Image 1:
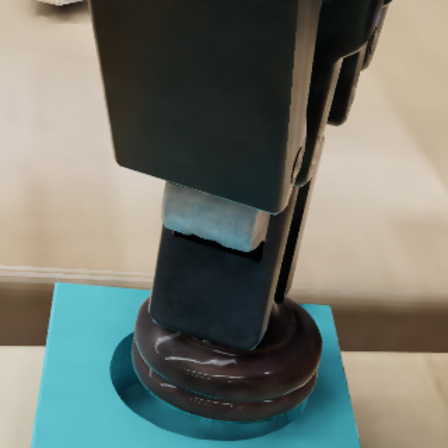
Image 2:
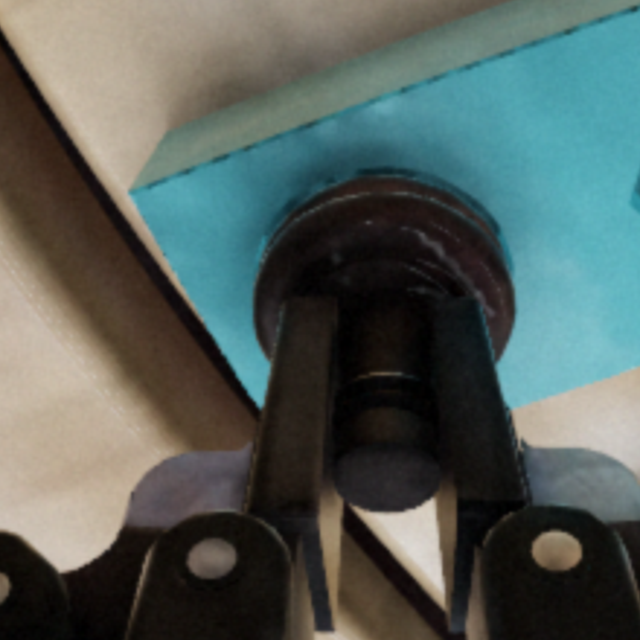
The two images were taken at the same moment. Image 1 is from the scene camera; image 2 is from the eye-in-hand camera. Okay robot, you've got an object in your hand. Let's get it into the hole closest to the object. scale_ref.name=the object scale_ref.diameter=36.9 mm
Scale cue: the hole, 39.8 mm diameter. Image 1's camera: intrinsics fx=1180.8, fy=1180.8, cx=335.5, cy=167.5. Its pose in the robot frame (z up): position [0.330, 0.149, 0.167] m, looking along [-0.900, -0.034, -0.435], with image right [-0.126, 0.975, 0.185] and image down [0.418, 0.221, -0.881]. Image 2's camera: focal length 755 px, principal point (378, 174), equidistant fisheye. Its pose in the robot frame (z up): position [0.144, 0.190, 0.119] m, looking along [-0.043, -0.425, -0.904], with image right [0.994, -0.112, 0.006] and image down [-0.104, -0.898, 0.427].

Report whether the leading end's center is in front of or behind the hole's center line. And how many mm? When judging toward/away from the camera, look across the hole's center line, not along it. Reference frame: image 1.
0.5 mm in front
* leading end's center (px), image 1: (223, 368)
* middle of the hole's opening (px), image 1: (210, 374)
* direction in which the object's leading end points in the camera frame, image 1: [-0.19, 0.88, 0.43]
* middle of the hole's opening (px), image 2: (383, 288)
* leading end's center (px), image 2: (383, 283)
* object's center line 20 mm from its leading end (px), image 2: (384, 371)
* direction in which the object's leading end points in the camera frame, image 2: [0.00, -0.43, 0.90]
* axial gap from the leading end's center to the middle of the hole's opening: 2.4 mm
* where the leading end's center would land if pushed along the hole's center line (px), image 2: (383, 274)
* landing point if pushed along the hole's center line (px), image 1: (222, 378)
